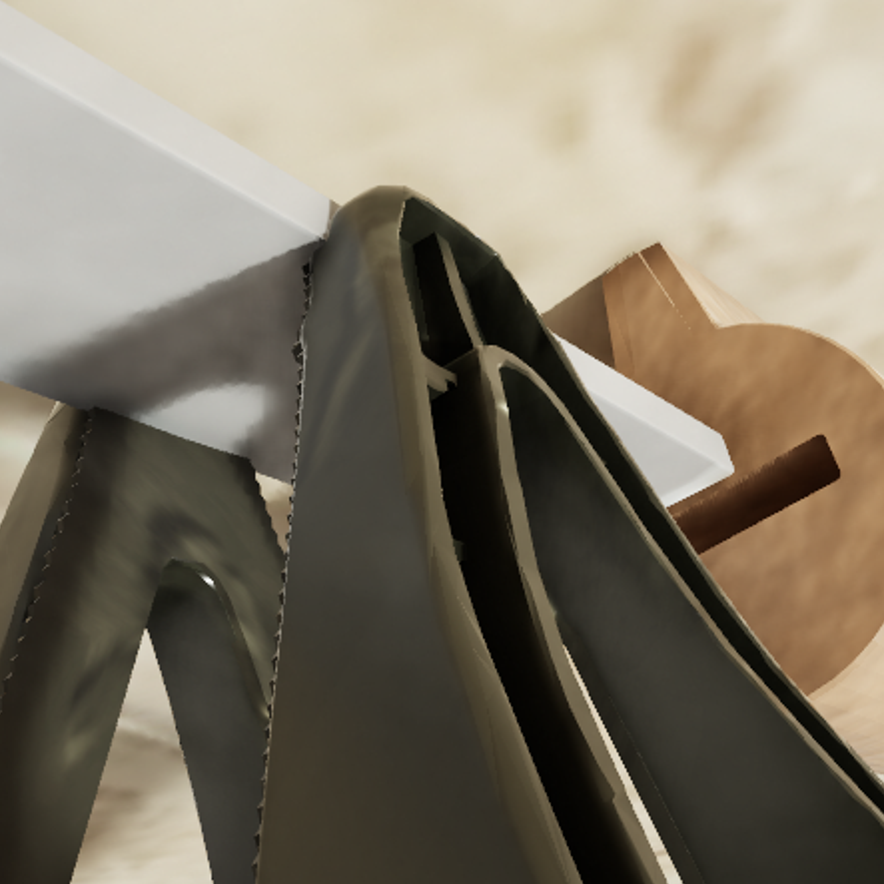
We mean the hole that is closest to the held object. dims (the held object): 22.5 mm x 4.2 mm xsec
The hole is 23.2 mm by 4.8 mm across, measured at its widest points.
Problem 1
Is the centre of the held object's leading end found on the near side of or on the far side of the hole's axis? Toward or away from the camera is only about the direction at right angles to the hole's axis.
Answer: Far side
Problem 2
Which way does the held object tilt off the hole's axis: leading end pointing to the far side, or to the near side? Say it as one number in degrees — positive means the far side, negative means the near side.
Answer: +3
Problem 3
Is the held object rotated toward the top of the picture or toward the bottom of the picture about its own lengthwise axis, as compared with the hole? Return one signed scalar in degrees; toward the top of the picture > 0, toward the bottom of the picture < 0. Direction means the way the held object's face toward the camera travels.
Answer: -2
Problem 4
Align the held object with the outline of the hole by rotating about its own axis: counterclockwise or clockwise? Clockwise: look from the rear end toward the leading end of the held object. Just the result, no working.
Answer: Counterclockwise
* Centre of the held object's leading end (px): [626, 505]
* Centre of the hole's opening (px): [725, 513]
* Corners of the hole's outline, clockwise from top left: [617, 546], [823, 431], [843, 477], [632, 591]
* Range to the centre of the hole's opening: 14.2 cm
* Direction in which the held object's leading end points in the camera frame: [0.54, 0.33, 0.77]
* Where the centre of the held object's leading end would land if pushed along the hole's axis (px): [652, 517]
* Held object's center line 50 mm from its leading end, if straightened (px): [253, 328]
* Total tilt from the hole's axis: 3°
